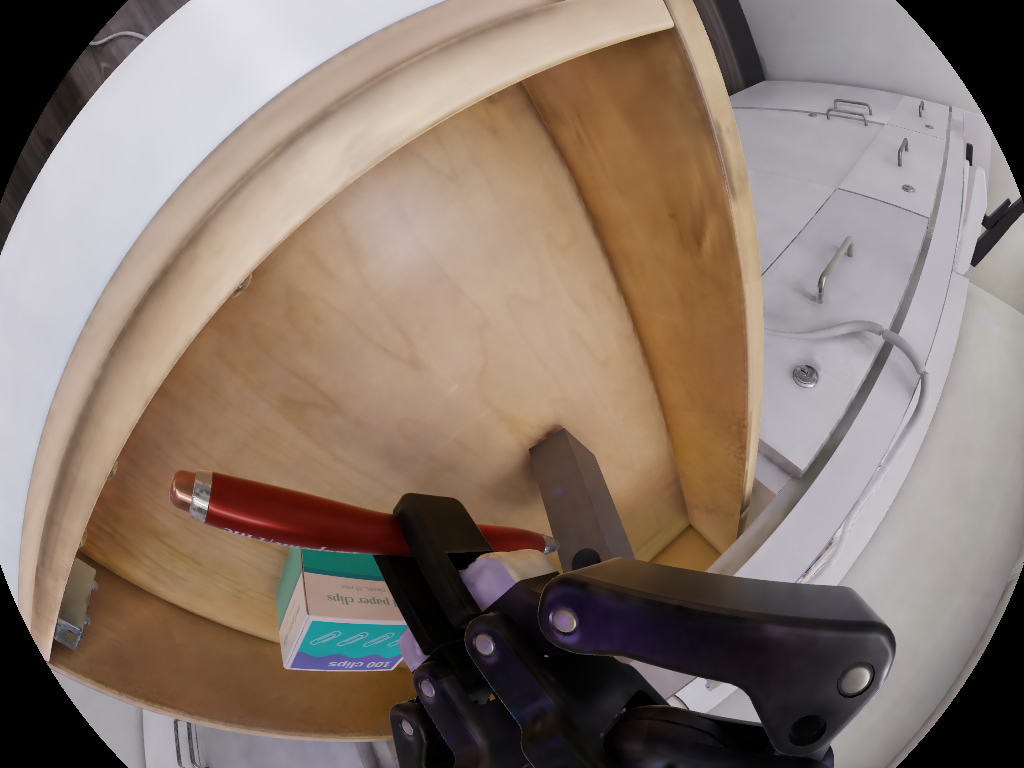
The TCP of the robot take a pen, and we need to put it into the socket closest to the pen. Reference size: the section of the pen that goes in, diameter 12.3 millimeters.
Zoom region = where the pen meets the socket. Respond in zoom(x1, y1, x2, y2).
zoom(480, 480, 640, 640)
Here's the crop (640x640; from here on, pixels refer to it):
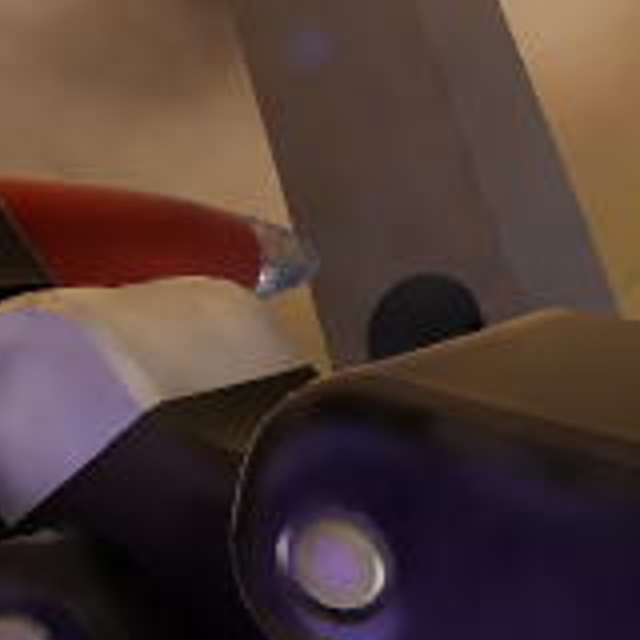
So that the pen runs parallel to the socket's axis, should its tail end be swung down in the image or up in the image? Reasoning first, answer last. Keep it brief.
Leading end at [304, 262]
30 mm back along its center line: [125, 256]
If it were straight, that would be at [138, 198]
The difference has a component of 59.0 px down in the image
At about 11.16 px/mm, that's 59.0 / 11.16 = 5.3 mm
Its tail end leans asin(5.3 / 30) = 10° that way, so its leading end points up in the image
Answer: up
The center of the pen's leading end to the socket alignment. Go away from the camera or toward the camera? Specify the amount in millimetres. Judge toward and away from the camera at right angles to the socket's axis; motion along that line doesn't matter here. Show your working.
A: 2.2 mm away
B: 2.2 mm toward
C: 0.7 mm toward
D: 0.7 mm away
Leading end at [304, 262], socket at [423, 335]
Gap along the axis ≈ 27.8 mm
Pushed straight in, it lands at [418, 302]
Its miss has a component of 16.3 px away from the camera
Scale that way ≈ 7.49 px/mm
Offset = 16.3 / 7.49 = 2.2 mm
Answer: B
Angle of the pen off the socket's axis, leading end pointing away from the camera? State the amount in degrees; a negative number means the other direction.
1
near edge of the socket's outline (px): [480, 353]
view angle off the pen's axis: 31 degrees
